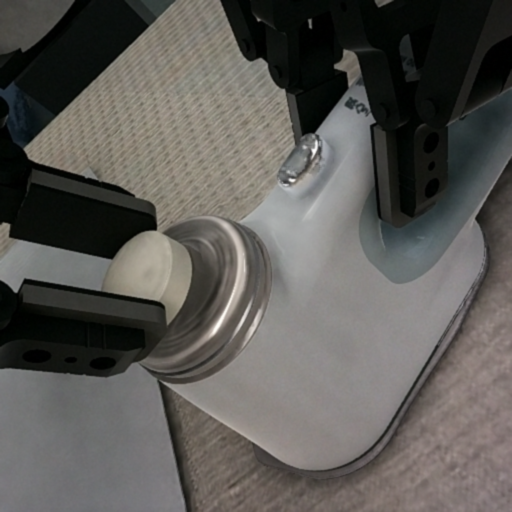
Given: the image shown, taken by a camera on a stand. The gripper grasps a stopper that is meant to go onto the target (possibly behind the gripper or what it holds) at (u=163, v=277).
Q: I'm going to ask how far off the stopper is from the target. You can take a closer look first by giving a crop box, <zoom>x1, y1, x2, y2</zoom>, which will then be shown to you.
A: <zoom>40, 200, 260, 420</zoom>
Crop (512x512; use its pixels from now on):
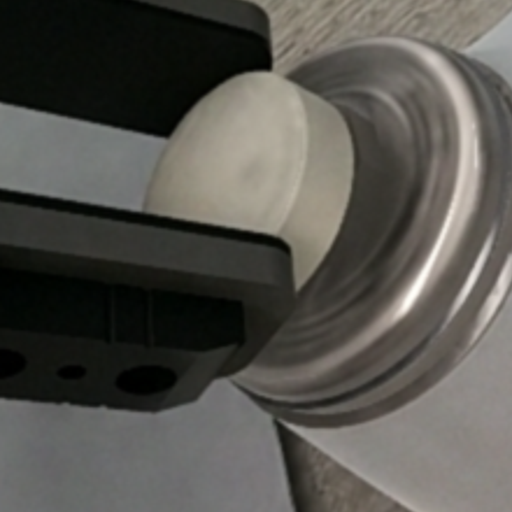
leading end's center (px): (266, 205)
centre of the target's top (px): (287, 180)
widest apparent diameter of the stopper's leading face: 241 px
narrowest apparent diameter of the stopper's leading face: 141 px
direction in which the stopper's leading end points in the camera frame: [0.63, 0.38, 0.68]
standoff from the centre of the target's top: 4.2 mm
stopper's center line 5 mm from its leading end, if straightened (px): (239, 189)
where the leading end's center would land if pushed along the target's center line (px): (288, 218)

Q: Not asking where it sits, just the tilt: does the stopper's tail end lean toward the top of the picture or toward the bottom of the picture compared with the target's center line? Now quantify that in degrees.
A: down, 4 deg

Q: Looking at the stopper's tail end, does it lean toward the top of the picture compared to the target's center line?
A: no

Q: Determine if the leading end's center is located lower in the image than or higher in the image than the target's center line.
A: lower

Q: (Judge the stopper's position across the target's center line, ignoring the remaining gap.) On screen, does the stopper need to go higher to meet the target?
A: Yes

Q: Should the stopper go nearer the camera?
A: No

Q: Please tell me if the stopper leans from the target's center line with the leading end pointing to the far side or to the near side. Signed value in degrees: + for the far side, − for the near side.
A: -3

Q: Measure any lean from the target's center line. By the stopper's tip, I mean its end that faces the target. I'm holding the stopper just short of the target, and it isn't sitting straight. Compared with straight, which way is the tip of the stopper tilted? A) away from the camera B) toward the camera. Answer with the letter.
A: B
